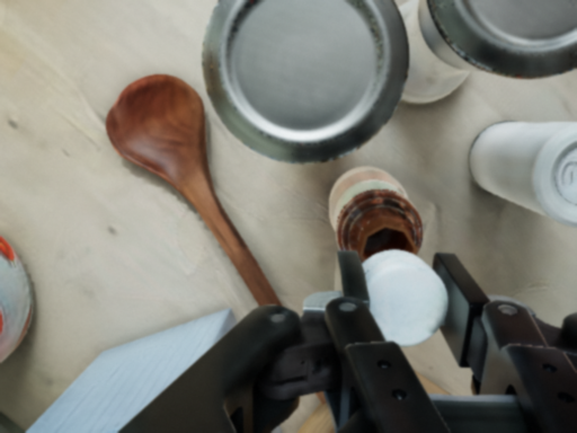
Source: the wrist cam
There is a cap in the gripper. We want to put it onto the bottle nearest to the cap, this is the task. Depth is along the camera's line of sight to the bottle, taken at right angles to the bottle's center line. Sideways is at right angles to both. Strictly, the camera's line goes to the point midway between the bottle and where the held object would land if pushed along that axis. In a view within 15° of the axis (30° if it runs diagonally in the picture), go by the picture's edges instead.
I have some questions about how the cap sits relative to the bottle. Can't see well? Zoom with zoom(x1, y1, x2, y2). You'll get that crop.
zoom(290, 170, 470, 350)
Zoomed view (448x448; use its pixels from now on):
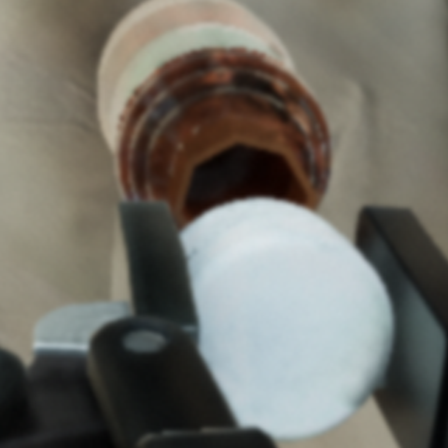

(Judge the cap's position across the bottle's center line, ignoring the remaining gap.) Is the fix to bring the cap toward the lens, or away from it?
Toward the lens, 3.3 mm.

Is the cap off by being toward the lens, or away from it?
Away from the lens, 3.3 mm.

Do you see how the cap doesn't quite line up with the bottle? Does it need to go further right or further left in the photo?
It needs to go further right.

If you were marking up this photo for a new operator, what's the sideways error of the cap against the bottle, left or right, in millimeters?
Left, 4.0 mm
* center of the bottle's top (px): (244, 203)
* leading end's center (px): (256, 300)
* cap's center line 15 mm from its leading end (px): (279, 331)
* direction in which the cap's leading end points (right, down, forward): [0.01, -0.12, 0.99]
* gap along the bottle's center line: 3.59 cm
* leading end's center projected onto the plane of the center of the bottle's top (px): (229, 229)
